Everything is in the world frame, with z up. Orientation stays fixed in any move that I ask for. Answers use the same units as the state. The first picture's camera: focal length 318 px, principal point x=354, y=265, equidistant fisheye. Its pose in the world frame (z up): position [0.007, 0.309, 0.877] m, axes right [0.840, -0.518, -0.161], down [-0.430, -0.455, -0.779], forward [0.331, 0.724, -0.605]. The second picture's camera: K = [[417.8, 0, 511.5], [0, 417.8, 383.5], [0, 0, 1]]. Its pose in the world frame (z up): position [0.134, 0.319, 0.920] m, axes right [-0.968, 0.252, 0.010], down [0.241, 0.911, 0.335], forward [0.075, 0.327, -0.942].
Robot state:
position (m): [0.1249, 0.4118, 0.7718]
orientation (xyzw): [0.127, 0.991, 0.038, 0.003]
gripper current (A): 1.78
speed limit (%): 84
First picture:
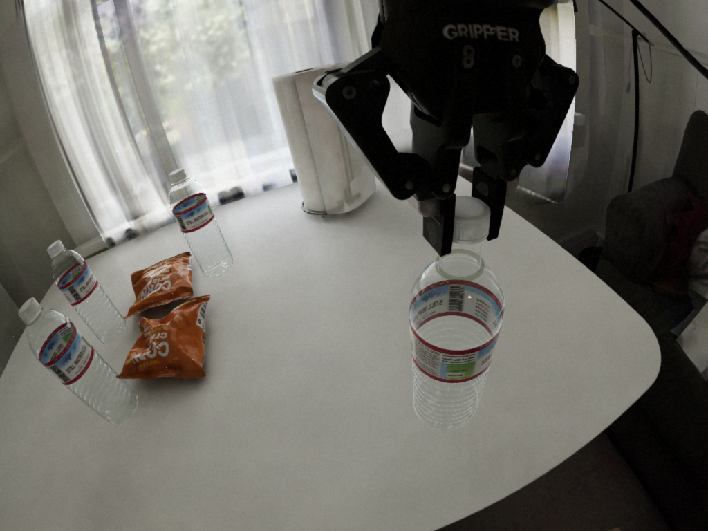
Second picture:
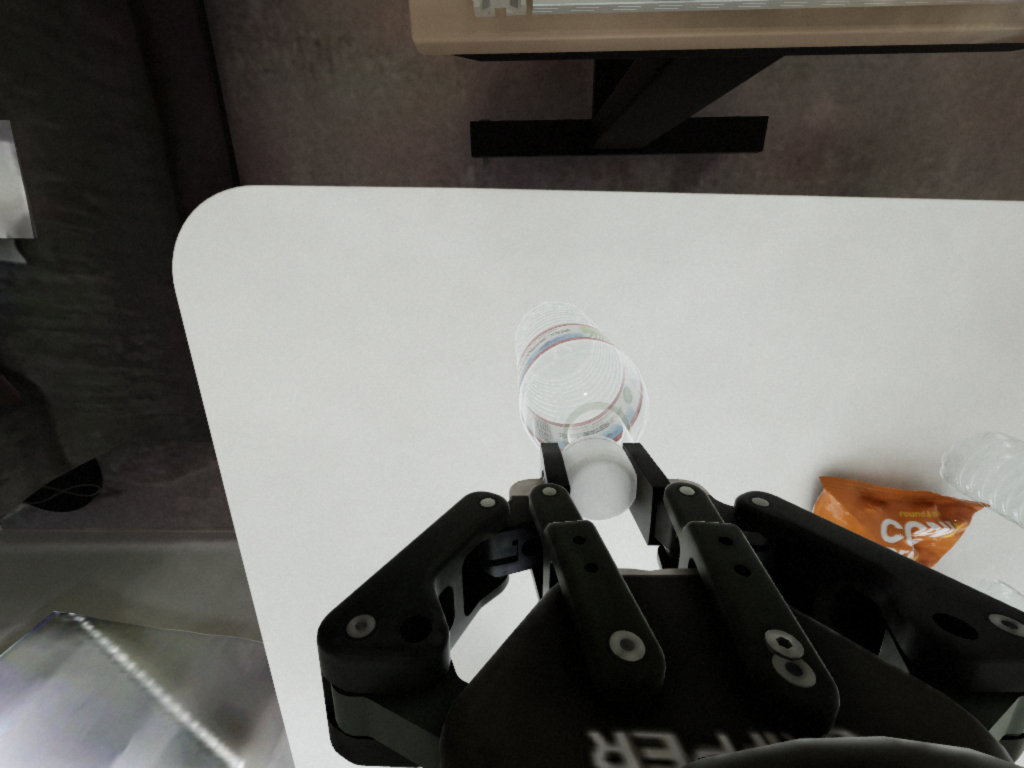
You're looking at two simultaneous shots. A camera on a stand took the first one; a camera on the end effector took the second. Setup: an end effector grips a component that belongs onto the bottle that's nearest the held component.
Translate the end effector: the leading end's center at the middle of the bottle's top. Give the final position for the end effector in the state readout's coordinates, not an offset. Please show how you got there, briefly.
Now at [0.1249, 0.4118, 0.7718]
Move by [-0.0064, -0.0036, -0.0186]
x: 0.1249 - 0.0064 = 0.1185
y: 0.4118 - 0.0036 = 0.4082
z: 0.7718 - 0.0186 = 0.7532
=> [0.1185, 0.4082, 0.7532]
